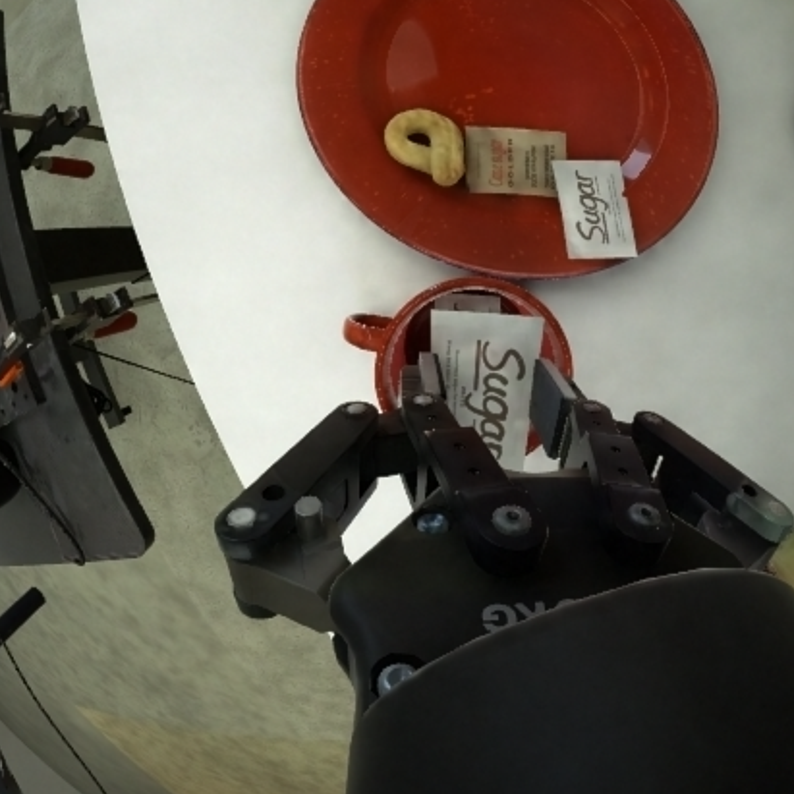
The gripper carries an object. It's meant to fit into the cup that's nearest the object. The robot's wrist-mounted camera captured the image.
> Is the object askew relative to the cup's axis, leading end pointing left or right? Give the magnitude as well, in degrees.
2 deg left
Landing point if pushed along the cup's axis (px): (475, 376)
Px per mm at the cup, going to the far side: 2.2
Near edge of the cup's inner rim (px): (456, 286)
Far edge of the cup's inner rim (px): (488, 464)
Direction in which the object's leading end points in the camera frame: [0.12, -0.28, 0.95]

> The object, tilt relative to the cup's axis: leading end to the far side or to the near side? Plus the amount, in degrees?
1 deg to the far side
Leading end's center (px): (479, 398)
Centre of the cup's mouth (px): (474, 380)

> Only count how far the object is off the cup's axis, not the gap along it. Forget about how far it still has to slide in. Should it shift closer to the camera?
No

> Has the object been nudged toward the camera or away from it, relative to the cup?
Toward it
